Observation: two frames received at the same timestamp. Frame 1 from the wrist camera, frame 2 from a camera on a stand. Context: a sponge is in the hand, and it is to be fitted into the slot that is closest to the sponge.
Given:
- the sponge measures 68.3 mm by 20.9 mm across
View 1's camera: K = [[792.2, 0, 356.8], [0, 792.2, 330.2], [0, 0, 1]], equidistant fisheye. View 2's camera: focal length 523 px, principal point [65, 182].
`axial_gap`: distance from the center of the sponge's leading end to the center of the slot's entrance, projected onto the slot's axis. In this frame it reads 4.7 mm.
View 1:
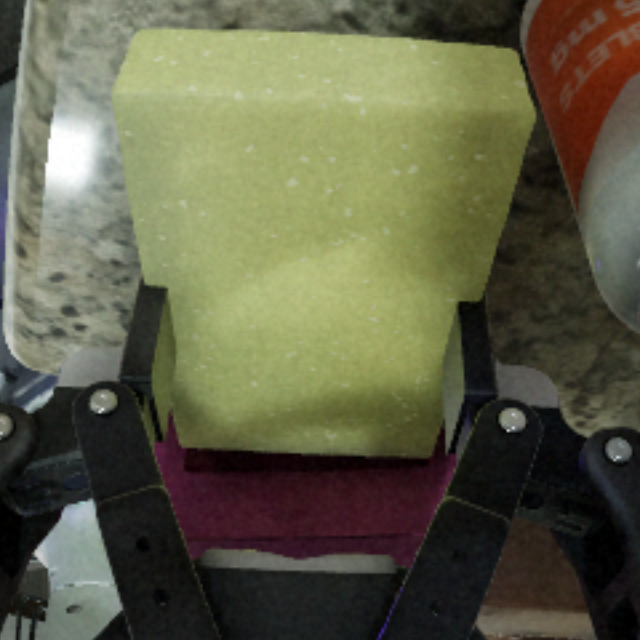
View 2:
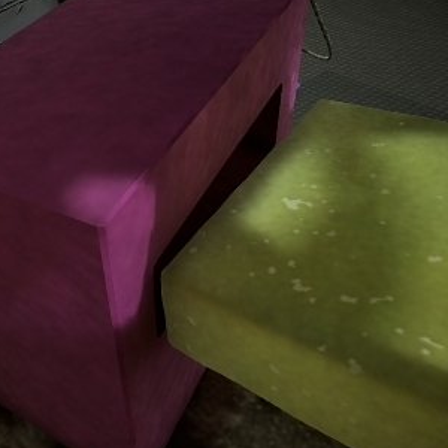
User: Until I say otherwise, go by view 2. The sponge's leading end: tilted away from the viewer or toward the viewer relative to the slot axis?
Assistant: Away
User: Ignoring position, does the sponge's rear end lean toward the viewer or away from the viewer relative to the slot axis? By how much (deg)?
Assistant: Toward, 8 degrees
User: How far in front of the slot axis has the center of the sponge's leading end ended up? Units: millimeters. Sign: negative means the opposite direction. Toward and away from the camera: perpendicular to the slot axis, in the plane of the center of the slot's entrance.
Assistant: -1
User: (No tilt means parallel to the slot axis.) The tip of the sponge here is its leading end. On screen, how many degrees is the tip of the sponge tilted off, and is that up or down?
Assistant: 3°, up
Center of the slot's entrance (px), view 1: [308, 438]
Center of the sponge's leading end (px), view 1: [306, 423]
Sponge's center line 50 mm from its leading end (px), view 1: [311, 308]
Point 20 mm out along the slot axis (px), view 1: [300, 395]
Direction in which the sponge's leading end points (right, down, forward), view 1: [-0.08, 0.61, 0.79]
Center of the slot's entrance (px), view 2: [227, 195]
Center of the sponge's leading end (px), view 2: [248, 207]
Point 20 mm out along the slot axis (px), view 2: [325, 222]
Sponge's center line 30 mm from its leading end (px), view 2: [403, 259]
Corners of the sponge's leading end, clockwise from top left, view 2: [317, 95], [310, 164], [163, 344], [153, 271]
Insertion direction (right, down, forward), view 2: [-0.81, -0.26, 0.52]
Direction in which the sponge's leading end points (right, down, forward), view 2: [-0.72, -0.29, 0.63]
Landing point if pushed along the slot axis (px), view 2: [227, 201]
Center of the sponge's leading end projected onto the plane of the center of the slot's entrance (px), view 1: [308, 432]
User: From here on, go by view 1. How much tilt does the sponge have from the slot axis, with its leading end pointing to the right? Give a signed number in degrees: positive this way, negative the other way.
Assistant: -7
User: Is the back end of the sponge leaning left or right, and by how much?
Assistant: Right, 7°
